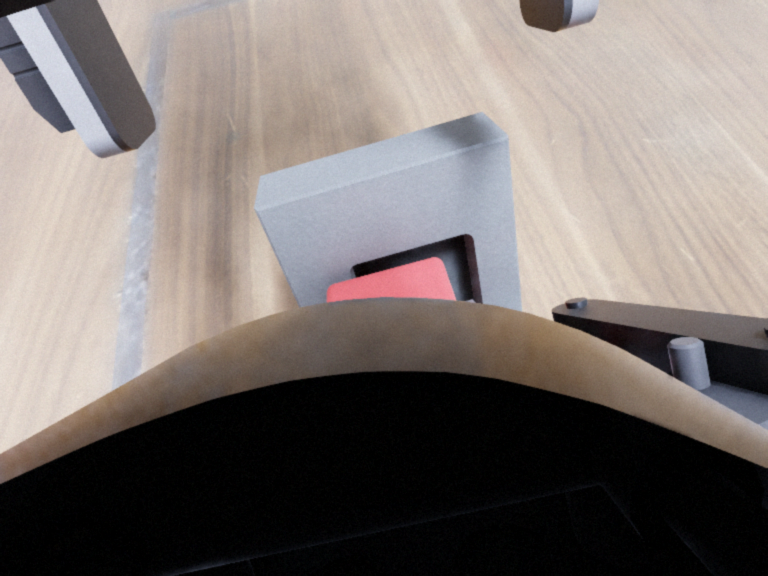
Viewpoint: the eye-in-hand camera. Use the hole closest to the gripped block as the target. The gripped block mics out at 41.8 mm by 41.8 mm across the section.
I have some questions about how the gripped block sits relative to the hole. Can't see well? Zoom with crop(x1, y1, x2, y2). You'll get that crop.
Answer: crop(220, 140, 540, 460)
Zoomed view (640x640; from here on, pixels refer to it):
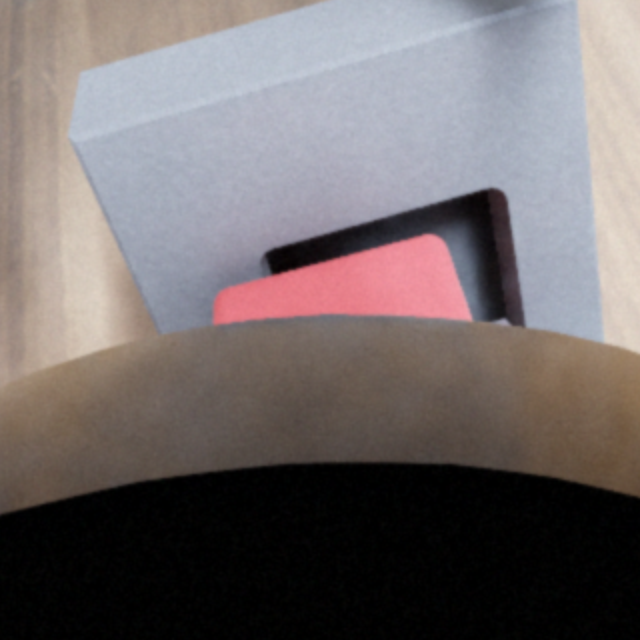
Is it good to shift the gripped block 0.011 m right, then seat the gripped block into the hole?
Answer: No. Tilt the gripped block's tail end 3° right, pivoting on its leading end. Then make that move, and push it straight in.
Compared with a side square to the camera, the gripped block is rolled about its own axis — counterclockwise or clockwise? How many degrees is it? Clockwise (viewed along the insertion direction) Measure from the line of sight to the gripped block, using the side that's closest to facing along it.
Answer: 7° counterclockwise
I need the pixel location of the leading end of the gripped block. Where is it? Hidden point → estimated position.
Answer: [352, 344]
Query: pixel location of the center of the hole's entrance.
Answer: [403, 317]
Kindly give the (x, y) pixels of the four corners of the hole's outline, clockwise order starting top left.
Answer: [254, 253], [505, 183], [532, 371], [317, 430]
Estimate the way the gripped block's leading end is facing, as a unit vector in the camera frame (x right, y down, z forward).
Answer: [-0.08, -0.57, 0.81]
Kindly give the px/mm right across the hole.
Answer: 5.3
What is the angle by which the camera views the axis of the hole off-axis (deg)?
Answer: 39
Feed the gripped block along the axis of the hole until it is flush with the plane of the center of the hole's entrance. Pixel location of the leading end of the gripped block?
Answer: [350, 335]
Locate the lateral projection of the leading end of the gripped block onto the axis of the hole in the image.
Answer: [406, 325]
